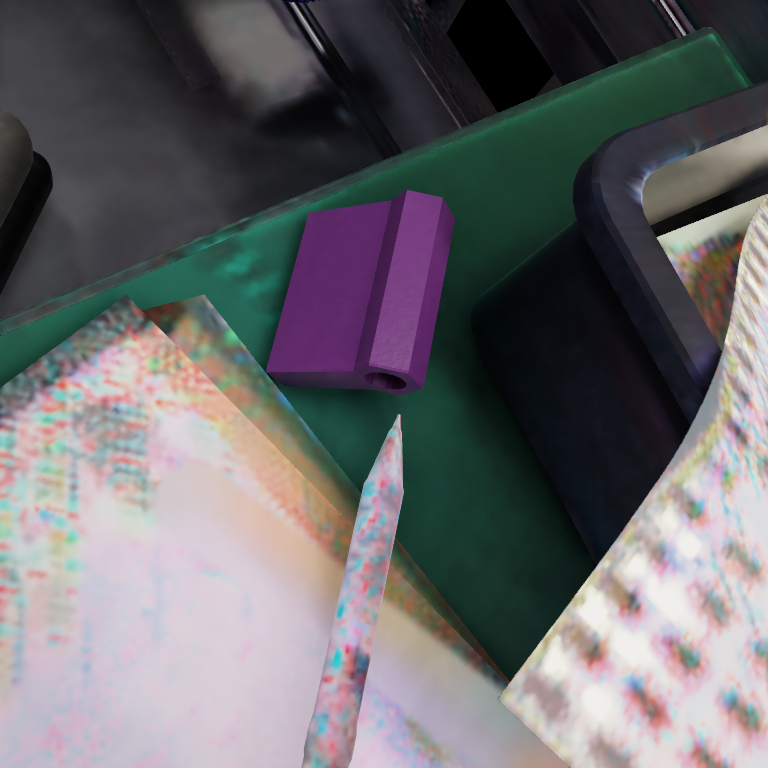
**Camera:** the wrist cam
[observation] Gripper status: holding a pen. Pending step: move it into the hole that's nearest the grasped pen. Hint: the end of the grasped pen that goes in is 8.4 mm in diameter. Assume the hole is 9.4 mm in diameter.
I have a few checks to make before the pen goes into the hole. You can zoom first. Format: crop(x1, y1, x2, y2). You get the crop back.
crop(320, 310, 530, 520)
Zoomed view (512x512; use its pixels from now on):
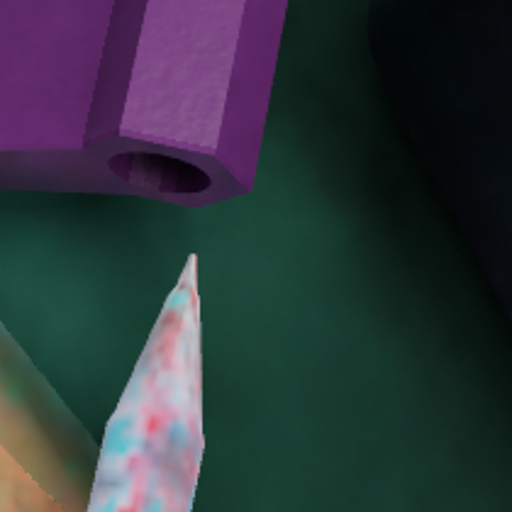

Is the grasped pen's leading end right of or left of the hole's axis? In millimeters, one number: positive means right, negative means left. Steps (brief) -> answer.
Leading end at (193, 255), hole at (159, 173)
Gap along the axis ≈ 7.9 mm
Pushed straight in, it lands at (209, 172)
Its miss has a component of 48.7 px right
Scale that way ≈ 11.18 px/mm
Offset = 48.7 / 11.18 = 4.4 mm
=> 4.4

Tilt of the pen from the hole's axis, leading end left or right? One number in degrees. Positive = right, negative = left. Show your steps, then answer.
Leading end at (193, 255)
10 mm back along its center line: (170, 365)
If it were straight, that would be at (171, 365)
The difference has a component of 0.8 px left
At about 11.74 px/mm, that's 0.8 / 11.74 = 0.1 mm
Its tail end leans asin(0.1 / 10) = 1° that way, so its leading end points right
=> 1

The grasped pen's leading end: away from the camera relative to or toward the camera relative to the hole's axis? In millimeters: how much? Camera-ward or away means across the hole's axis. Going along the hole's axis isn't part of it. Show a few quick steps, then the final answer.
Leading end at (193, 255), hole at (159, 173)
Gap along the axis ≈ 7.9 mm
Pushed straight in, it lands at (209, 172)
Its miss has a component of 10.7 px toward the camera
Scale that way ≈ 3.89 px/mm
Offset = 10.7 / 3.89 = 2.8 mm
=> Toward, 2.8 mm

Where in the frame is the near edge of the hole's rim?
(162, 154)

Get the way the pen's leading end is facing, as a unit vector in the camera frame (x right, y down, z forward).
[0.20, -0.92, 0.33]
